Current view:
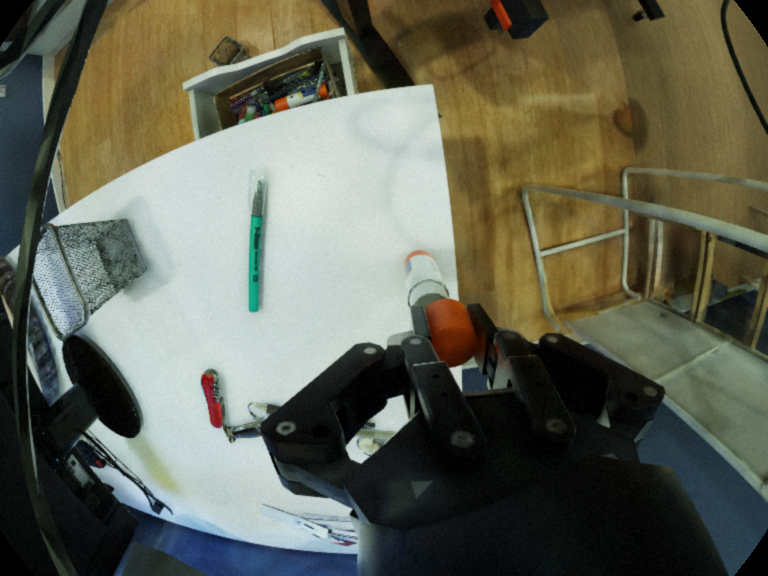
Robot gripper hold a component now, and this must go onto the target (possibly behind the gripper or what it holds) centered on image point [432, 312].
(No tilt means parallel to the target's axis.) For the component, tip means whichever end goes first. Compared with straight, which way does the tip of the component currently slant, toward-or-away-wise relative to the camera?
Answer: Toward the camera
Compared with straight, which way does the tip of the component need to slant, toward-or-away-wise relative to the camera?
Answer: Away from the camera
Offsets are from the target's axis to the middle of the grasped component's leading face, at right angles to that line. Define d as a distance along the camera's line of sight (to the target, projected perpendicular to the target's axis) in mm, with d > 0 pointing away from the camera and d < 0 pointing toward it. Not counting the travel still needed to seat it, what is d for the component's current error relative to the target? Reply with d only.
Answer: 2.2
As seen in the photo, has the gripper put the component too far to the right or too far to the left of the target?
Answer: It has put it too far to the right.
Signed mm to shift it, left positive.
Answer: 5.3 mm
